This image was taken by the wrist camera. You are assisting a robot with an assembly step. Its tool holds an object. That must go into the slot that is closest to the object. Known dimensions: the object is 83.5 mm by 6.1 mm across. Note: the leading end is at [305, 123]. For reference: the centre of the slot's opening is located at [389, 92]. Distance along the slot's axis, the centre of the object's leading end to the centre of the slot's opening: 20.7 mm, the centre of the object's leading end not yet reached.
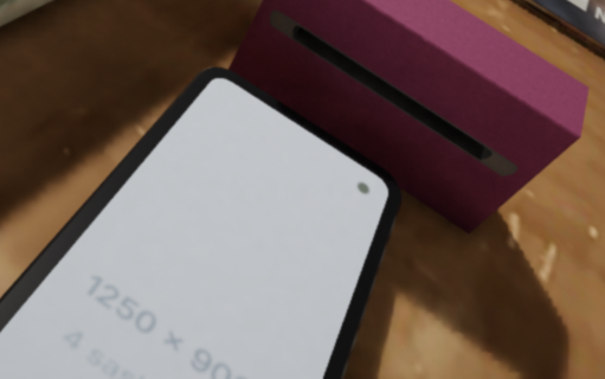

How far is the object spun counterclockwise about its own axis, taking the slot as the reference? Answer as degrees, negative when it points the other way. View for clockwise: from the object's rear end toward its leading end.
0
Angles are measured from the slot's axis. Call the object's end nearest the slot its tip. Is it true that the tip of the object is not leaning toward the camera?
Yes
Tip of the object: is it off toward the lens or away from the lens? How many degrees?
Away from the lens, 7°
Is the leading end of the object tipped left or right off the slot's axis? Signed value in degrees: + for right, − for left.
-2
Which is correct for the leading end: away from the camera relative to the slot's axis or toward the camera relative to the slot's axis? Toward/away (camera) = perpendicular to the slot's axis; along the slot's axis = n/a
Away
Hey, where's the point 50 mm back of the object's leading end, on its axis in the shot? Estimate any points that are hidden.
[252, 216]
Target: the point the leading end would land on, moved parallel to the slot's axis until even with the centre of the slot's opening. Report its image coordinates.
[327, 89]
